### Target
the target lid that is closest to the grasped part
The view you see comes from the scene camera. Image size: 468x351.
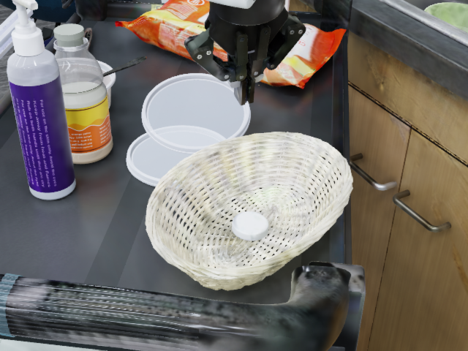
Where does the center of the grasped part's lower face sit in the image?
(196, 114)

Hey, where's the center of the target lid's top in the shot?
(180, 151)

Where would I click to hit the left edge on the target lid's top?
(126, 153)

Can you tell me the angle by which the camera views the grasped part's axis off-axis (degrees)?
45

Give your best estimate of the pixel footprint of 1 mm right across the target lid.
0.9

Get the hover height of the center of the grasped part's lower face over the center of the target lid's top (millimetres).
37.4

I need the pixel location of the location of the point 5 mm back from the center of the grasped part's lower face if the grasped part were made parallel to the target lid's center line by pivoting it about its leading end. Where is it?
(196, 110)

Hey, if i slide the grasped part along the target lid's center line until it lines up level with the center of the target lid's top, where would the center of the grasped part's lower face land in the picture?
(197, 143)

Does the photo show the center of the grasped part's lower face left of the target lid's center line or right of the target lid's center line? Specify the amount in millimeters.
19.1 mm right

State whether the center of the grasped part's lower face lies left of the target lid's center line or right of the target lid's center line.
right

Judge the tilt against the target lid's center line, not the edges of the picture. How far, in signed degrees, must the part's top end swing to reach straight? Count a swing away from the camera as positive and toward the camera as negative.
+16°

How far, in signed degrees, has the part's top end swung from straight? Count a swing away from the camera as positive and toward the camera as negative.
-16°

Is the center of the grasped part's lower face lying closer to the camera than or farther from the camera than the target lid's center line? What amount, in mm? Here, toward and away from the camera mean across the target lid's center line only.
17.4 mm farther

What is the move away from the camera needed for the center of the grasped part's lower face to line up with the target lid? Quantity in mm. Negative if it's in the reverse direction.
-17.4
